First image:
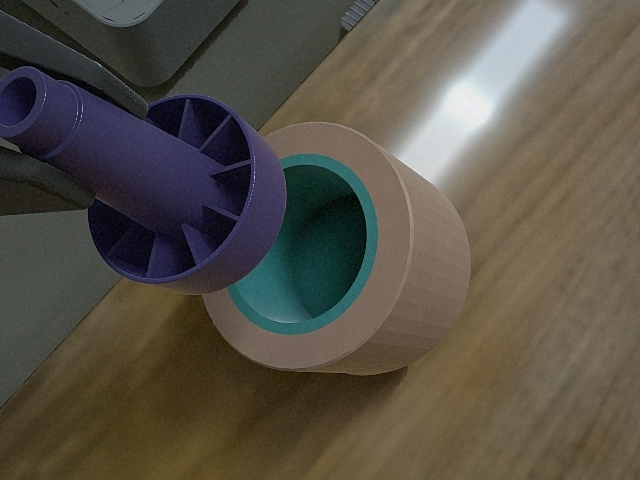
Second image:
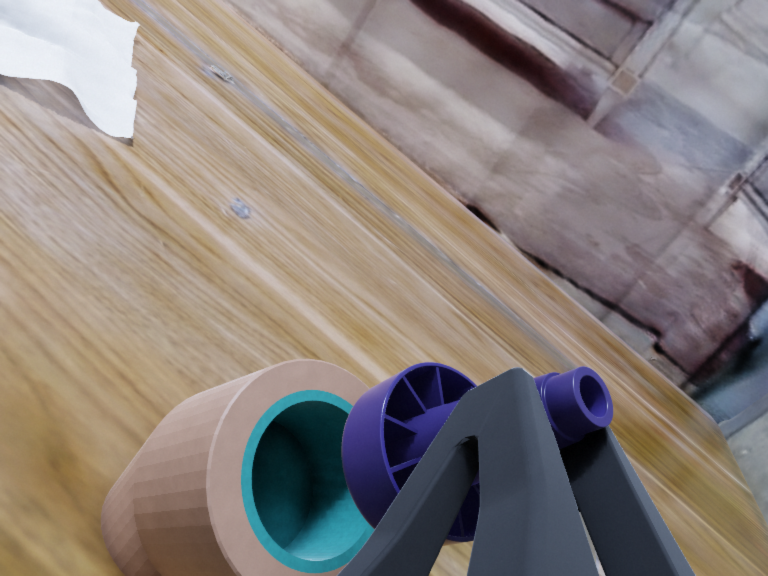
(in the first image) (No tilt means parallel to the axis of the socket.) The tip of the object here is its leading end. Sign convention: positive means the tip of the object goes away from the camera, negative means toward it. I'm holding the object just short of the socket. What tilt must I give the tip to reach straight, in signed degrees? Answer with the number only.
-5
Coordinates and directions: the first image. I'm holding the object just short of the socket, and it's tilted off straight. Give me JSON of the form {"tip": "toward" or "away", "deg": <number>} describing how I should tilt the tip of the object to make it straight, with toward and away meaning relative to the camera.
{"tip": "toward", "deg": 5}
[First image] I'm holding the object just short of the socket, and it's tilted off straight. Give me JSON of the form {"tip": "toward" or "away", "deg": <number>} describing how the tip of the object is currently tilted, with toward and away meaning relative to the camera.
{"tip": "away", "deg": 5}
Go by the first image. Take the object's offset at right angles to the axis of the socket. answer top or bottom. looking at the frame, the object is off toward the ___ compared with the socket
top
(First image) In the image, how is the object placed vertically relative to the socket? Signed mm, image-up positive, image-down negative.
+1 mm
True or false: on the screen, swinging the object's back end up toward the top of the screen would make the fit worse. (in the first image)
True
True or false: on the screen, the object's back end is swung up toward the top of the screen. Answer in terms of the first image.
True
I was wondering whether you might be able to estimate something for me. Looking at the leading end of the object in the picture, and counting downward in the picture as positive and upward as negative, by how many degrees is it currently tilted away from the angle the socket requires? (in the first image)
+6°
